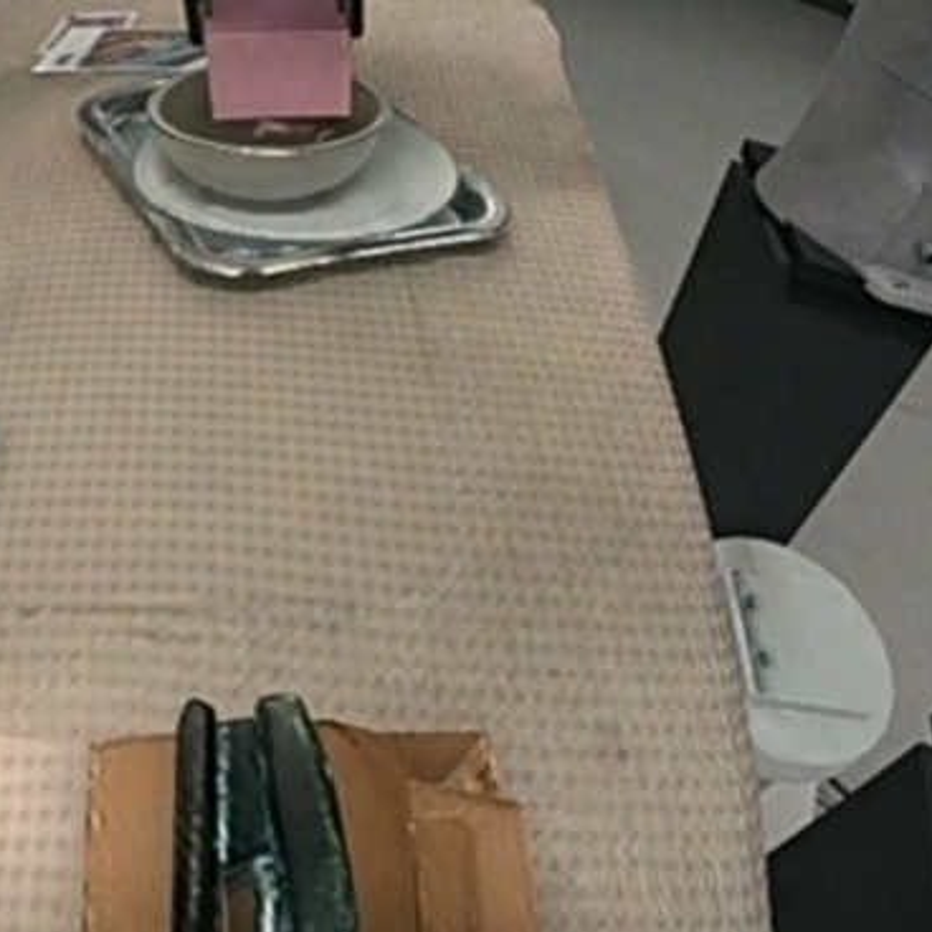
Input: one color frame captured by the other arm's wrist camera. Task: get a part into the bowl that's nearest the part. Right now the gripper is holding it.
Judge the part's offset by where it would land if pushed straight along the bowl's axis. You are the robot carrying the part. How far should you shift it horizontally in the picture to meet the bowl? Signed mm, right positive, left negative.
-6 mm
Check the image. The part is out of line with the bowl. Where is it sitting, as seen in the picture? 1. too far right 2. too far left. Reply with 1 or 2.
1
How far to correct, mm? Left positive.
6 mm
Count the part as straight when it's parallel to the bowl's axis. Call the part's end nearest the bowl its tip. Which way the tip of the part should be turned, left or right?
It should be turned to the left.
